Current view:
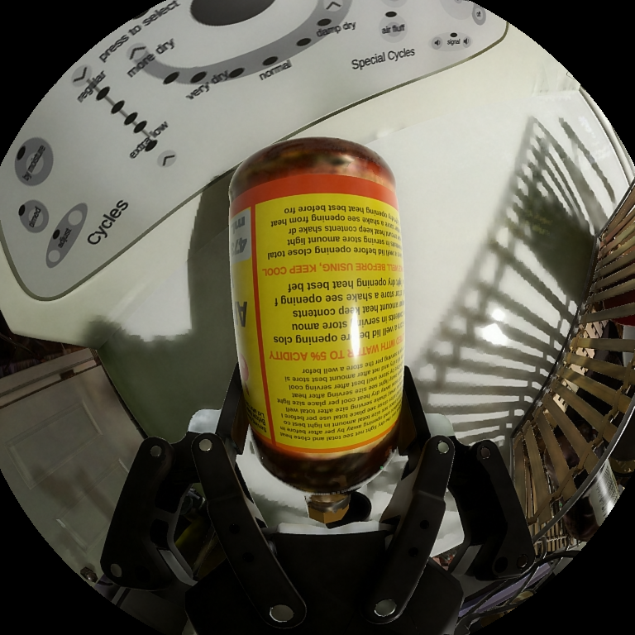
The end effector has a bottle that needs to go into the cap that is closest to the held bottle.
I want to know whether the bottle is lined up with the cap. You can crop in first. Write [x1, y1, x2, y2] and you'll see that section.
[210, 360, 390, 540]
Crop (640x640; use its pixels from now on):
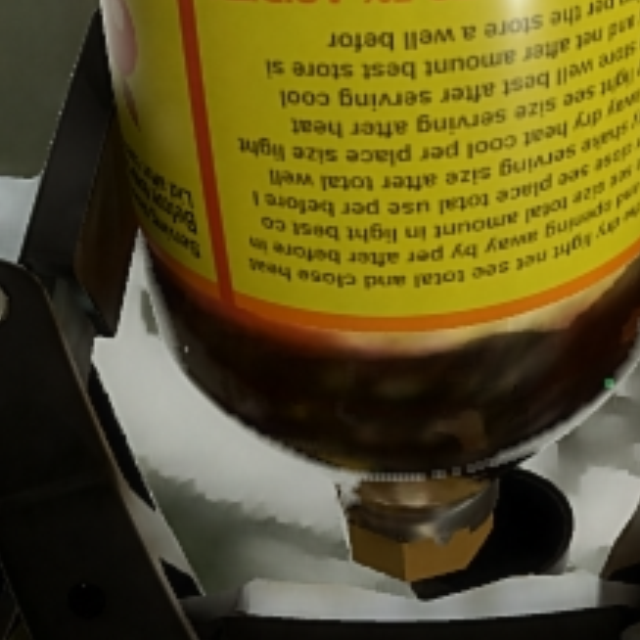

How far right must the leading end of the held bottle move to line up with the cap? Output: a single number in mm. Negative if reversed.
12.5

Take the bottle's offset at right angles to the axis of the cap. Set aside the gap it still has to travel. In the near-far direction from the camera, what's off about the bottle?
It's too near the camera.

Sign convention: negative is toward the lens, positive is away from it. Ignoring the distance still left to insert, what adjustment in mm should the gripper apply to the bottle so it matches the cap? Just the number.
4.6
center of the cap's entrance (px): [487, 524]
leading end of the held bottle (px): [415, 526]
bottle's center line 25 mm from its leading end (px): [409, 433]
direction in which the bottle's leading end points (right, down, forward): [0.05, 0.99, 0.13]
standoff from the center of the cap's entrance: 6.8 mm
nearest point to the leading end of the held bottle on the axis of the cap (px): [487, 502]
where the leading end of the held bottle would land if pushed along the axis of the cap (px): [417, 547]
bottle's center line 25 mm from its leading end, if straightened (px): [407, 435]
